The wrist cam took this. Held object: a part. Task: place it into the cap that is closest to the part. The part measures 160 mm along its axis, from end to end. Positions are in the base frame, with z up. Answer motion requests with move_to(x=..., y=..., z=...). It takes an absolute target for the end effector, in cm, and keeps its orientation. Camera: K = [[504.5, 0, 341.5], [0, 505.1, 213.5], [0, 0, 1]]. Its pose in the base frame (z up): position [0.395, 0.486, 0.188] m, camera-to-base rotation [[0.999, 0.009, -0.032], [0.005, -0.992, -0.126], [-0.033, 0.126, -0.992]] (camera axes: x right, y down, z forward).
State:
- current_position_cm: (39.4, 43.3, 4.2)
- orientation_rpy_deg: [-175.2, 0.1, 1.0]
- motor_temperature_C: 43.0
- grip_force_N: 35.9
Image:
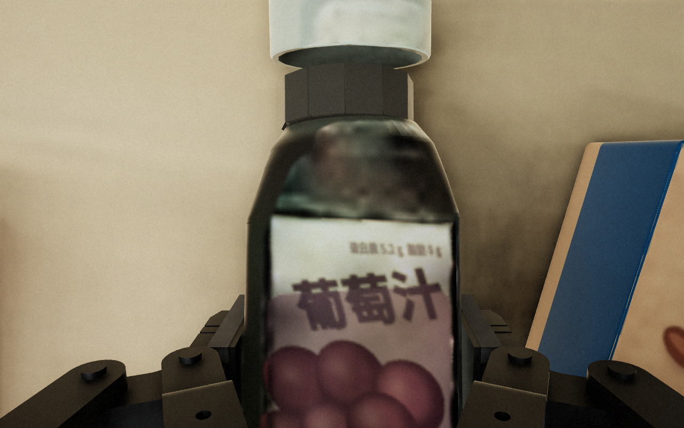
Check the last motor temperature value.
43.0 C

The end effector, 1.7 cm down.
move_to(x=39.4, y=43.3, z=2.5)
